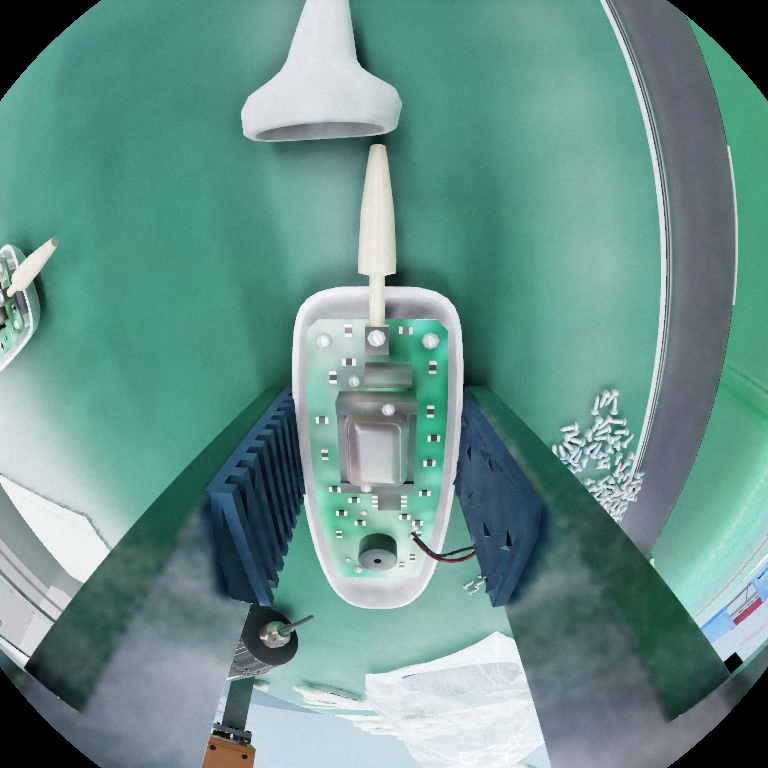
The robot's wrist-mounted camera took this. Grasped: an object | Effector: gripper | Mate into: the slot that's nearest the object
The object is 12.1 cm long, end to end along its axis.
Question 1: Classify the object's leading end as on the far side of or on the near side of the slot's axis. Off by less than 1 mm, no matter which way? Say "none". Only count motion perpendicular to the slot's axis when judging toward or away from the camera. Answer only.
far side

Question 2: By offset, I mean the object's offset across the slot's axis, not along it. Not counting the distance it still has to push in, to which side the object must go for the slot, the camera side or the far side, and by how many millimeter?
To the camera side, 5.6 mm.

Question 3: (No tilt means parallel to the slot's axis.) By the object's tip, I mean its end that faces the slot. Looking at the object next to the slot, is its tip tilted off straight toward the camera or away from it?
Its tip is tilted off away from the camera.

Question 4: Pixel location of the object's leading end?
(377, 146)

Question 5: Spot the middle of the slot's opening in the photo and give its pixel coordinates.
(318, 130)

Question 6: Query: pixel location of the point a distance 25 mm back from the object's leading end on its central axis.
(377, 275)

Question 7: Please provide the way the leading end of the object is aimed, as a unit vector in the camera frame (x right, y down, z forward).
[0.00, -0.95, -0.30]

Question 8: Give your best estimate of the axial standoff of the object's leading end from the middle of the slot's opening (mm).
1.6

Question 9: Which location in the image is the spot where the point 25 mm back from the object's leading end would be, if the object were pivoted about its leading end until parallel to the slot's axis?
(374, 274)

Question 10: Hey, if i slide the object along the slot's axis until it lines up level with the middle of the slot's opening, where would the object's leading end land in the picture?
(378, 139)
